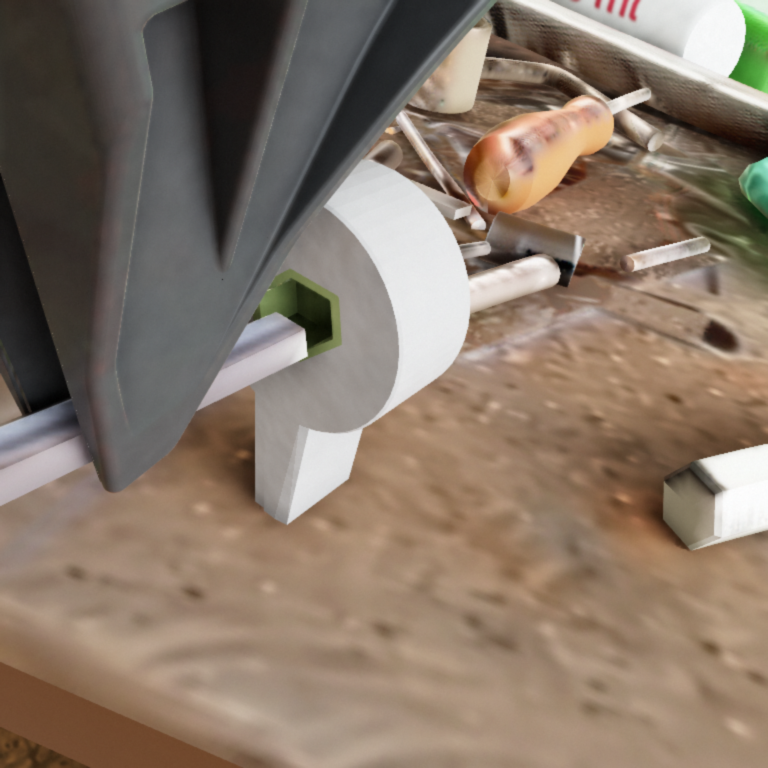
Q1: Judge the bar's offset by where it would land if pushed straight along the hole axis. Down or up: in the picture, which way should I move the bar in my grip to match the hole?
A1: up
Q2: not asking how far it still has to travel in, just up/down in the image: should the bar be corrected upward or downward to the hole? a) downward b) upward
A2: b
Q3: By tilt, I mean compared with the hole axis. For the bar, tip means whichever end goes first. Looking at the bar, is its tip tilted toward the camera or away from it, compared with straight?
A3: away
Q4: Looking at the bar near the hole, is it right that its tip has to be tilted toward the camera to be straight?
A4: Yes
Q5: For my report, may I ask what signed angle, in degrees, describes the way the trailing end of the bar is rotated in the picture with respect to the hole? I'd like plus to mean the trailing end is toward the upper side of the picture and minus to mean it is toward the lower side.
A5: +2.5°
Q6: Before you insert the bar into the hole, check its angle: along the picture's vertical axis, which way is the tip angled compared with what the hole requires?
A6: Down
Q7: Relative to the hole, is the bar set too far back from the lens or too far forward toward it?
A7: Too far back from the lens, 2.5 mm.
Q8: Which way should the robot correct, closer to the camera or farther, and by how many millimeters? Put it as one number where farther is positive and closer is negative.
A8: -2.5 mm
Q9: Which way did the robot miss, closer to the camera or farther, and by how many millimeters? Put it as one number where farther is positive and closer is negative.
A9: +2.5 mm
